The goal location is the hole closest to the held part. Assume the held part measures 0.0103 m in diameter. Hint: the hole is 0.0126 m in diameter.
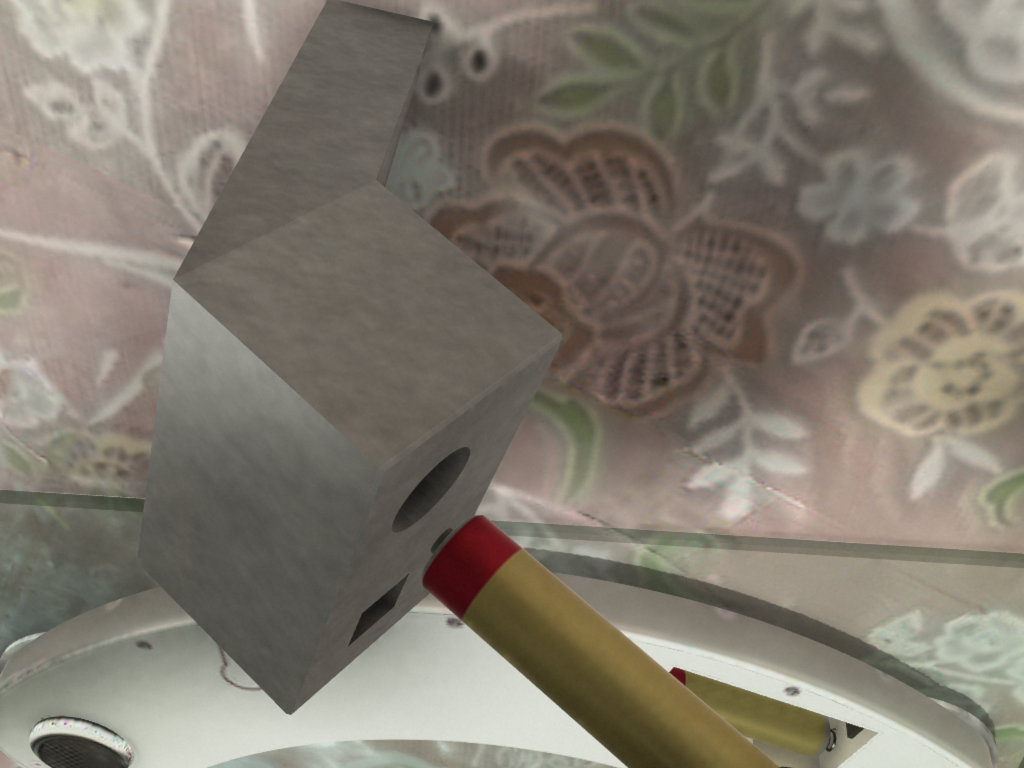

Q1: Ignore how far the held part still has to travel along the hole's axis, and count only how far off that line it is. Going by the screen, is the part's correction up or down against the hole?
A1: The correction is up on the screen.

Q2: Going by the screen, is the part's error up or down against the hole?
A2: The error is down on the screen.

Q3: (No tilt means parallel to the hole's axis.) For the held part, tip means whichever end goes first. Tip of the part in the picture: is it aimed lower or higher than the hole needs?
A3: lower

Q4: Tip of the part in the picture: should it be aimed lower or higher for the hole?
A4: higher

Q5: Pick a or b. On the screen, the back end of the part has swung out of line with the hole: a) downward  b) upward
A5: b
